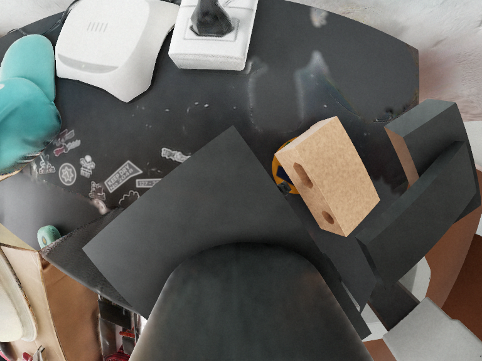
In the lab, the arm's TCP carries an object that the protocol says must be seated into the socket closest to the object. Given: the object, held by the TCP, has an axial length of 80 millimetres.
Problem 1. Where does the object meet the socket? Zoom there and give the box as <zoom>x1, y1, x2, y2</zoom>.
<zoom>250, 130, 350, 230</zoom>
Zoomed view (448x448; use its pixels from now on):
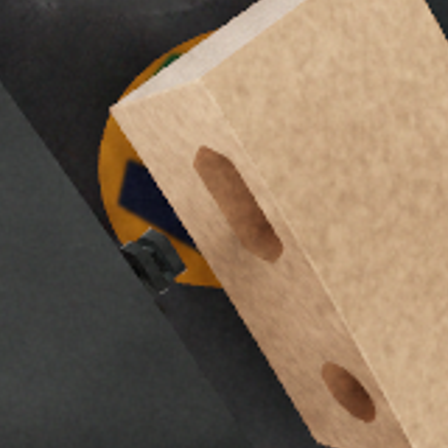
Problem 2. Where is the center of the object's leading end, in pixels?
(165, 251)
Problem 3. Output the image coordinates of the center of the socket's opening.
(237, 205)
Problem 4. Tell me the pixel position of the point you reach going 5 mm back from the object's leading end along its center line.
(144, 268)
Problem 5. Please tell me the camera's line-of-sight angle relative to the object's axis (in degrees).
70°
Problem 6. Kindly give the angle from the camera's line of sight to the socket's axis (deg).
66°
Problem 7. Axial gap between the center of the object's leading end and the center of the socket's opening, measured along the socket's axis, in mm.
15.8 mm
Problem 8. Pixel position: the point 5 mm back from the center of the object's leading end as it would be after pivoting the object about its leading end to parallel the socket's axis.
(144, 267)
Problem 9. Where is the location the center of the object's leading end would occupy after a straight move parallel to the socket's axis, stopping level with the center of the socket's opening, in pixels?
(228, 200)
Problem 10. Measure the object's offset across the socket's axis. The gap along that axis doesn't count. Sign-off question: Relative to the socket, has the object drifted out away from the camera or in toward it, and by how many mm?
Out away from the camera, 2.0 mm
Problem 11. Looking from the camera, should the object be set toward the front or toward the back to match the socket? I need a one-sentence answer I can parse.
It should be set toward the front.
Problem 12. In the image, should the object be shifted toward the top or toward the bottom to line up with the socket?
Toward the bottom
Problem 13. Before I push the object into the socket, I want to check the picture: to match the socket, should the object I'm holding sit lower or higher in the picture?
lower
